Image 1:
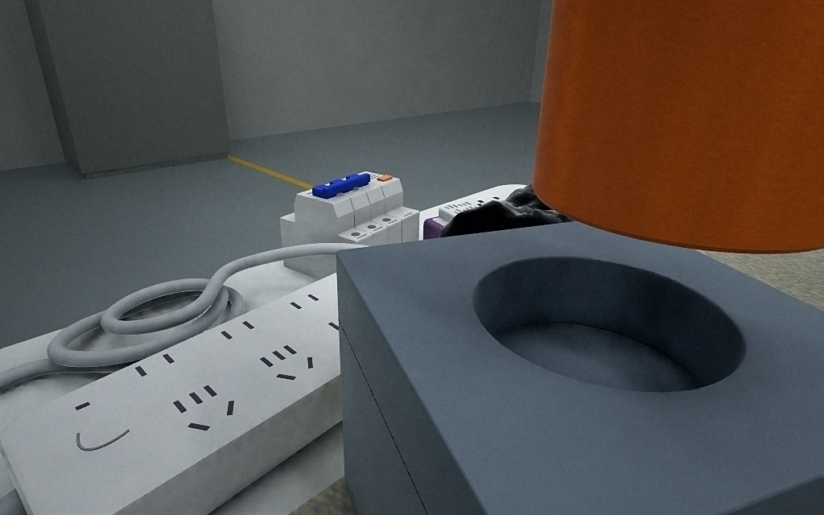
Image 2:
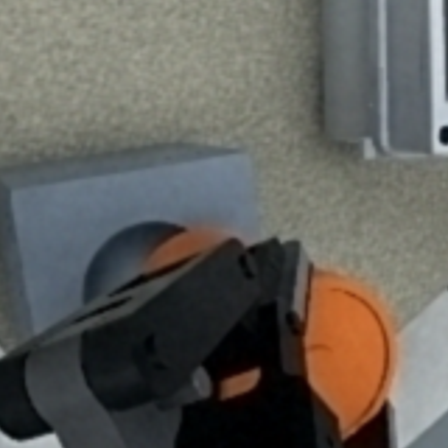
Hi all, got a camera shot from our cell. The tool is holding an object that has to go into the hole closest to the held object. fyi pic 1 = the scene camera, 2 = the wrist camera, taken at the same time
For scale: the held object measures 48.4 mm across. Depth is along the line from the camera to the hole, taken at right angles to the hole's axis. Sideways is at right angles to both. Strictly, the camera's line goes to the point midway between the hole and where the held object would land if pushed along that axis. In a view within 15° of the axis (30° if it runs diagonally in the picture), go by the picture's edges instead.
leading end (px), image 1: (674, 199)
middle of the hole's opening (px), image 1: (599, 308)
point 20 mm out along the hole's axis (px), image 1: (618, 218)
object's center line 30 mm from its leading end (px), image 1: (719, 6)
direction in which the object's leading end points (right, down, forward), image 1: [-0.02, 0.92, 0.40]
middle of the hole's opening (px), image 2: (153, 292)
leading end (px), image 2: (203, 298)
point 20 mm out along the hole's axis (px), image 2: (171, 305)
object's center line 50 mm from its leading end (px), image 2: (265, 337)
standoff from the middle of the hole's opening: 26.7 mm
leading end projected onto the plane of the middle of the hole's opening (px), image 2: (177, 281)
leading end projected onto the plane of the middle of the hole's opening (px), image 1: (641, 331)

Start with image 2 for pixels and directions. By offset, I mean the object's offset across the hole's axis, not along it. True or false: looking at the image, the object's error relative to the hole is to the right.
True

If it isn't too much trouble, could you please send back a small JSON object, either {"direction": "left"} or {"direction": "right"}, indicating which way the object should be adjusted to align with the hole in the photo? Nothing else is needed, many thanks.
{"direction": "left"}

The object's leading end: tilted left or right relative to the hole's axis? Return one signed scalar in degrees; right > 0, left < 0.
+1

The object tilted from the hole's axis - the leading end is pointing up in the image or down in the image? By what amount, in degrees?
0°

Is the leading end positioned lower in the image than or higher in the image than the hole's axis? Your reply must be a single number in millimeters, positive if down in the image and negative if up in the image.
-3.4

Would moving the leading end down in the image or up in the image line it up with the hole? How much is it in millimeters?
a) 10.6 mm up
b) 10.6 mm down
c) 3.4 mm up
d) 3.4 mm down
d

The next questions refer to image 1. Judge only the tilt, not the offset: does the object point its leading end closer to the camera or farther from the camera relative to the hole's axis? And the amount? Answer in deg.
closer, 1°
